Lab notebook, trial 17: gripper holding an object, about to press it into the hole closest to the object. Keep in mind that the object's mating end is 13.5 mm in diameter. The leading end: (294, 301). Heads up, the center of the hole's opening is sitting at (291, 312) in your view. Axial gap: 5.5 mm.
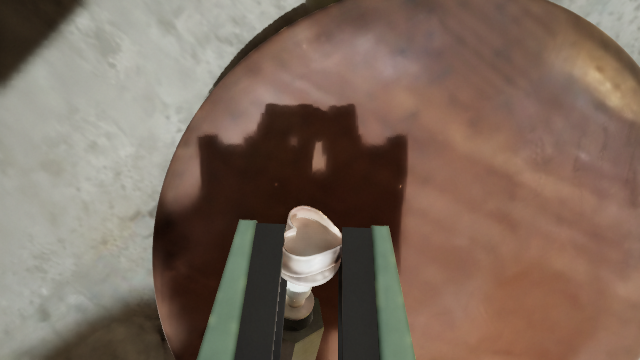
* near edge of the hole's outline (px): (287, 331)
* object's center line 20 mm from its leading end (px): (301, 273)
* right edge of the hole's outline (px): (312, 316)
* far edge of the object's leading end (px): (297, 284)
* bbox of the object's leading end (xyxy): [274, 283, 313, 321]
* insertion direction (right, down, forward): [-0.17, 0.84, 0.51]
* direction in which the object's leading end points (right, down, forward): [-0.16, 0.67, 0.73]
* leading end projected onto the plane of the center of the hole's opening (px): (291, 312)
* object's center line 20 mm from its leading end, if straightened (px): (302, 259)
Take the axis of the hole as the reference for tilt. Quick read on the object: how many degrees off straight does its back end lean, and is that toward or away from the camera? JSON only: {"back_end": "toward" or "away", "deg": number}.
{"back_end": "toward", "deg": 16.0}
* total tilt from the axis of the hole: 16.1°
